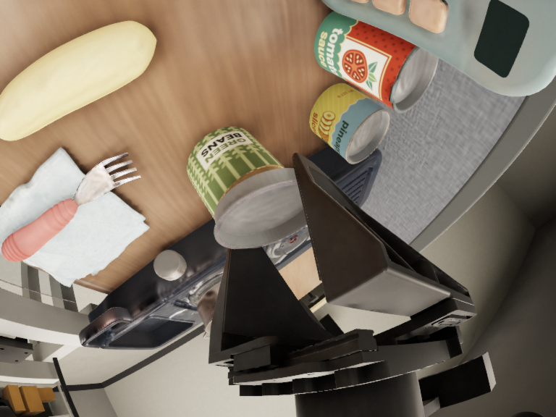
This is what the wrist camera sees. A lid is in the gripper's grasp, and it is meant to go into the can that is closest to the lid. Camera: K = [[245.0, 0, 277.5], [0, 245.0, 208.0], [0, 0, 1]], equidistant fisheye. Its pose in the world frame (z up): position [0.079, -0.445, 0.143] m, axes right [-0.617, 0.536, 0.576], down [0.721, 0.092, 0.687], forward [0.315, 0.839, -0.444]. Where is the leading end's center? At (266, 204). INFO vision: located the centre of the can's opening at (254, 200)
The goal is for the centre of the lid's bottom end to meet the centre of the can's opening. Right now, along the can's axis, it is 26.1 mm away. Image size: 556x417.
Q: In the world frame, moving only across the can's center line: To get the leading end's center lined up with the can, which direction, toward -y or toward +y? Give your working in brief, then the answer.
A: Move to the right ≈ -3.9 mm, along [-0.92, 0.39, 0.00]
Move away from the viewer ≈ 31.7 mm, along [0.39, 0.92, 0.00]
y: -3.9 × 0.39 + 31.7 × 0.92 = 27.6 mm
Final answer: +y
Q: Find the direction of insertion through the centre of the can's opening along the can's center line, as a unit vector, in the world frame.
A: [0.00, 0.00, -1.00]
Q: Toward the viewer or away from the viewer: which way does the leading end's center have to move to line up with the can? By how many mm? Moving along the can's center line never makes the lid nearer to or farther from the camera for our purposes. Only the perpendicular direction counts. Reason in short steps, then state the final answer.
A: Leading end at (266, 204), can at (254, 200)
Gap along the axis ≈ 26.1 mm
Pushed straight in, it lands at (242, 175)
Its miss has a component of 26.9 px toward the viewer
Scale that way ≈ 0.85 px/mm
Offset = 26.9 / 0.85 = 31.6 mm
Final answer: away, 31.6 mm
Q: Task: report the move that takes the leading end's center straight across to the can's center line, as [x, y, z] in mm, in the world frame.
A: [16.1, 27.5, 0.0]
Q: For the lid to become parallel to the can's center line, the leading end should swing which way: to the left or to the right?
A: left
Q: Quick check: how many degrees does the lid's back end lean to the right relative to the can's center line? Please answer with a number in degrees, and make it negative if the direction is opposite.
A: -14
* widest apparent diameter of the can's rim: 84 px
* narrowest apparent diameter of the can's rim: 45 px
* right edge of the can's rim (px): (287, 173)
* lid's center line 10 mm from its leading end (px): (272, 219)
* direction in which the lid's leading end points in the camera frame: [-0.36, -0.81, 0.46]
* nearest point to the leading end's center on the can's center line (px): (275, 226)
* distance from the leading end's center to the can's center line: 31.9 mm
